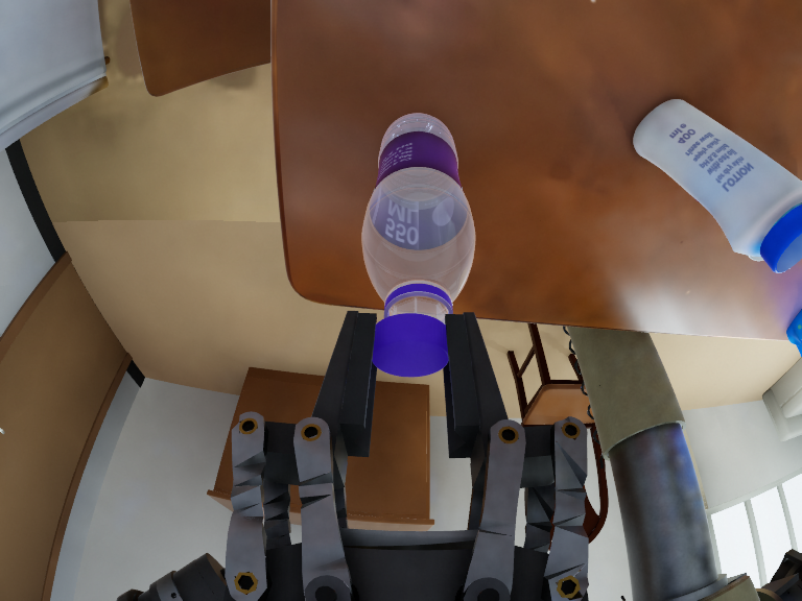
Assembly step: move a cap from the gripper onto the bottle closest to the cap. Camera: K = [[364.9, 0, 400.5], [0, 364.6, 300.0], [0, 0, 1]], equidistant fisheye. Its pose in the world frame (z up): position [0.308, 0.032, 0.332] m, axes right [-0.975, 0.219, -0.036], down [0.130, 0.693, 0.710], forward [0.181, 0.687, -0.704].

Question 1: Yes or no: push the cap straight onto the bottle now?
No. Tilt the cap's back end 6.3° toward the camera, pivoting on its leading end. Move the cap 0.0034 m right and 0.0036 m away from the camera. Then guide it straight on.

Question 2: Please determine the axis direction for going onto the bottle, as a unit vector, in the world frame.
[0.00, 0.00, -1.00]

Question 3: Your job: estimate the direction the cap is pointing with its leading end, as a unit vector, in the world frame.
[-0.01, -0.11, -0.99]

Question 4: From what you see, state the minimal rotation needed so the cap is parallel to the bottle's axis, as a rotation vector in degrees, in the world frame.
[6, -1, 0]

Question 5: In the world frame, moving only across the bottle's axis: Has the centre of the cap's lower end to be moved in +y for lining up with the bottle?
Yes

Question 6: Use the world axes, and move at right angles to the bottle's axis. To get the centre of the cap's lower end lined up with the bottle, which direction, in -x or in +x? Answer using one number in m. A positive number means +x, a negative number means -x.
-0.0026

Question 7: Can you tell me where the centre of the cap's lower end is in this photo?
(410, 336)

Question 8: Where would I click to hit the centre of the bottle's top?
(418, 333)

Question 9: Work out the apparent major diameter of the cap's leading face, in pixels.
78 px

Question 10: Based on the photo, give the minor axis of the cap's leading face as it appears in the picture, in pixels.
43 px

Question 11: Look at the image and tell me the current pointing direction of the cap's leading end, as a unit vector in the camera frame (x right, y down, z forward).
[0.02, -0.78, 0.62]

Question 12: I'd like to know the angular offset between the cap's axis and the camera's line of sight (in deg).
57.1°

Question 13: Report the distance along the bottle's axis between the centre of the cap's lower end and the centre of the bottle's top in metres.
0.0047 m

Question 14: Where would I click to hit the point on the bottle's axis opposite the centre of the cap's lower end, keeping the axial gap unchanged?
(418, 341)

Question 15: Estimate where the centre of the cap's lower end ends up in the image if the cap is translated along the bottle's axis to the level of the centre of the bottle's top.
(410, 327)
